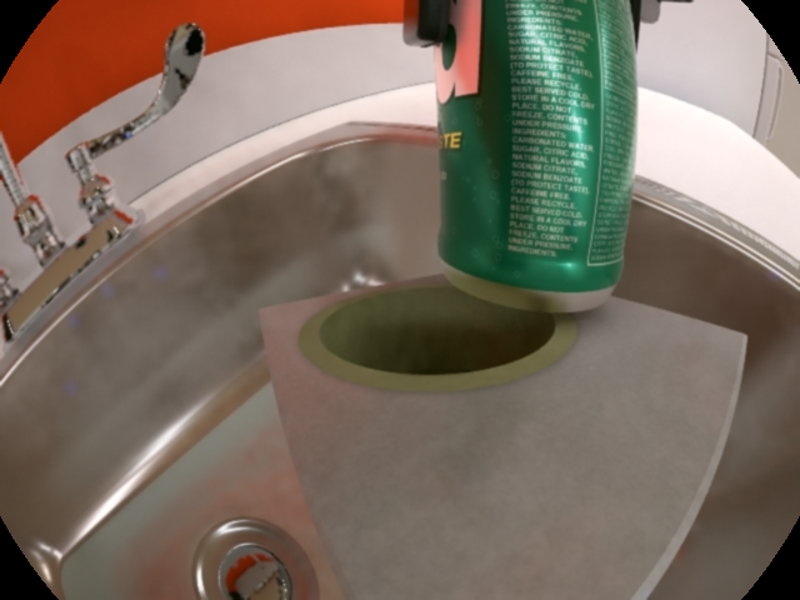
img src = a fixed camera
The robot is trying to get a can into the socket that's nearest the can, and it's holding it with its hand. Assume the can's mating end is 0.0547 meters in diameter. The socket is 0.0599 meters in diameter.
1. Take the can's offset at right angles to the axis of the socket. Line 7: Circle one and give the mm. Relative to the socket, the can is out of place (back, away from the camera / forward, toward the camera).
Back, away from the camera, 17.5 mm
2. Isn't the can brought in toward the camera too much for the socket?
No
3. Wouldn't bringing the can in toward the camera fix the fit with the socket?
Yes
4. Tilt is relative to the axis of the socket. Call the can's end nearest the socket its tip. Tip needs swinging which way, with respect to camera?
Toward the camera.
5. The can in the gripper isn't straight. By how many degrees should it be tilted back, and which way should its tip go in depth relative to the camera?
8°, tip toward the camera
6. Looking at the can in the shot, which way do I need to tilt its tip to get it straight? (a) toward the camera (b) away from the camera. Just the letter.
a
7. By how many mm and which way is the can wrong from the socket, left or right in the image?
25.2 mm right
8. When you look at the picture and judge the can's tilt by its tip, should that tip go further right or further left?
The tip should go further right.
